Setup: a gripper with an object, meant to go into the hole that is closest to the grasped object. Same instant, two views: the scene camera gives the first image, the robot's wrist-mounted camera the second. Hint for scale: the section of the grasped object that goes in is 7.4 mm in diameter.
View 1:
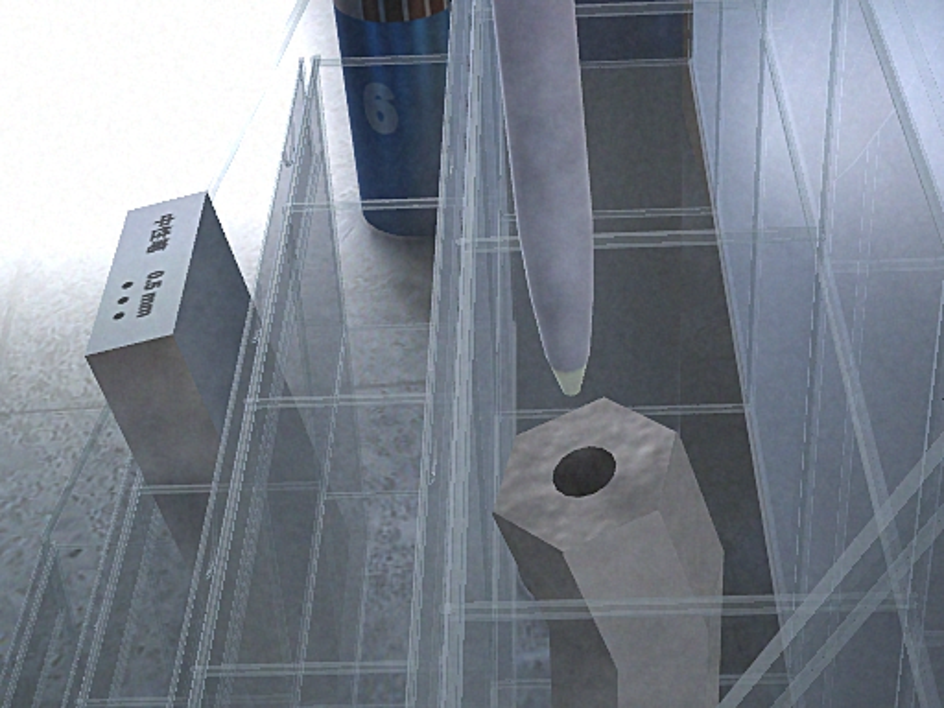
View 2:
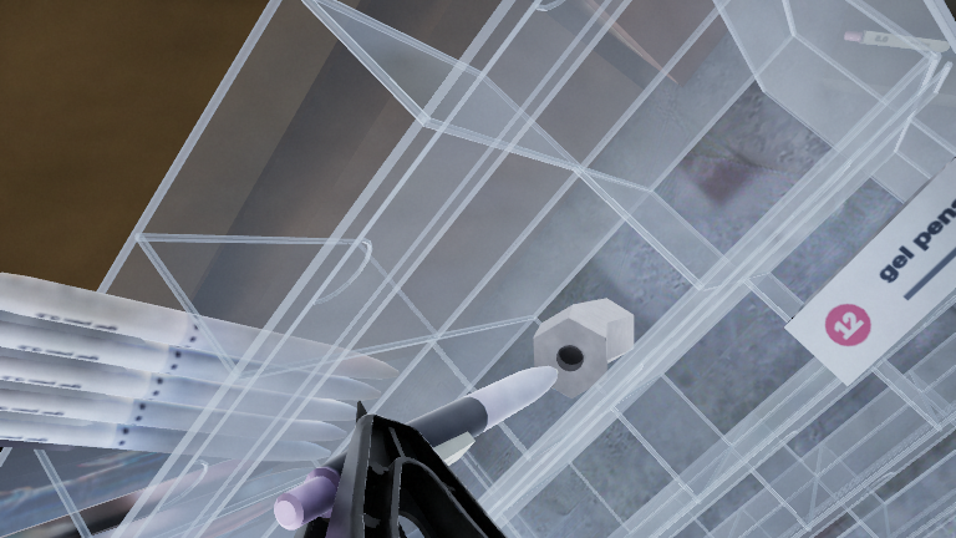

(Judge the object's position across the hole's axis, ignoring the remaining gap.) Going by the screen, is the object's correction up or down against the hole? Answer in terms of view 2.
The correction is up on the screen.
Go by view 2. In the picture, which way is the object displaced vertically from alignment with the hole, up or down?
Down
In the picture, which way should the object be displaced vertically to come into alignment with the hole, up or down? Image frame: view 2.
Up
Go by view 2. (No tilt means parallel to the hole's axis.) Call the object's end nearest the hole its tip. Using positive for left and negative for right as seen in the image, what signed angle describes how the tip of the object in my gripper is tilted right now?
-13°
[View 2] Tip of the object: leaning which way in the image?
Right
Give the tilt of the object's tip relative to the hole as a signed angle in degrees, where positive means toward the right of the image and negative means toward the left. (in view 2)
+13°
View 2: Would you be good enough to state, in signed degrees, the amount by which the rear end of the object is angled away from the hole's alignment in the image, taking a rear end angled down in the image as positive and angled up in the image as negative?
-4°
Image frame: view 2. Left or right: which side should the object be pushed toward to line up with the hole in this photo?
right
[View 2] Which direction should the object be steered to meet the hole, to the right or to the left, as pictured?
It should be steered to the right.
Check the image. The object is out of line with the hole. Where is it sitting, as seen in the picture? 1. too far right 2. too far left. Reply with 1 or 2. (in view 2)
2
